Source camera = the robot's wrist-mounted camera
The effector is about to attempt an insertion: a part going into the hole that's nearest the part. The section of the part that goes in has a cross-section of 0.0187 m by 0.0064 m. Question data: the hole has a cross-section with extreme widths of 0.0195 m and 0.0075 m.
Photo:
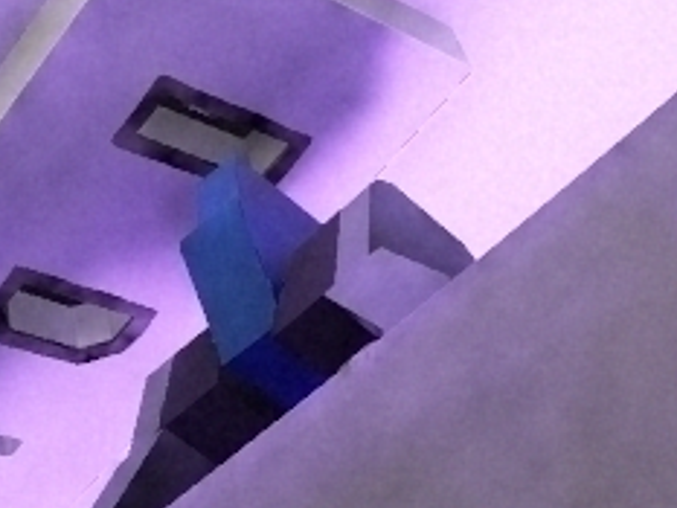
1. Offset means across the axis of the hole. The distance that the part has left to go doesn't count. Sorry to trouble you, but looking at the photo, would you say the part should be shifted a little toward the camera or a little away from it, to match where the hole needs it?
toward
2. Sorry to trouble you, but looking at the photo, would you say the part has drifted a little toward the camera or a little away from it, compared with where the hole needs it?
away
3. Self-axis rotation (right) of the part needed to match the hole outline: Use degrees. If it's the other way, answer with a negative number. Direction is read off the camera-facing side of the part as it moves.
-11
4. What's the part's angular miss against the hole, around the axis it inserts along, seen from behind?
11 degrees clockwise
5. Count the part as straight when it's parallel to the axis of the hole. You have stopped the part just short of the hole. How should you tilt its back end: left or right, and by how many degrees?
Right, 8°
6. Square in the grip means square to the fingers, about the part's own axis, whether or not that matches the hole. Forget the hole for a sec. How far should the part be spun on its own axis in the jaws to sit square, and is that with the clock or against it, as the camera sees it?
3 degrees against the clock
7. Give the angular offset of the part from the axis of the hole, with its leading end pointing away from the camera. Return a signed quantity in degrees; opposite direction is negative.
11
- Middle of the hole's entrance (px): (214, 140)
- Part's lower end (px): (270, 213)
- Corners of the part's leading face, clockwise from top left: (196, 185), (234, 153), (342, 240), (304, 269)
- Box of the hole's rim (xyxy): [134, 94, 292, 184]
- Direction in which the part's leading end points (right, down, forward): [-0.13, -0.48, 0.87]
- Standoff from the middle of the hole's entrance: 12 mm
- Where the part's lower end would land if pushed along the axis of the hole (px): (248, 144)
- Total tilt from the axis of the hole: 13 deg
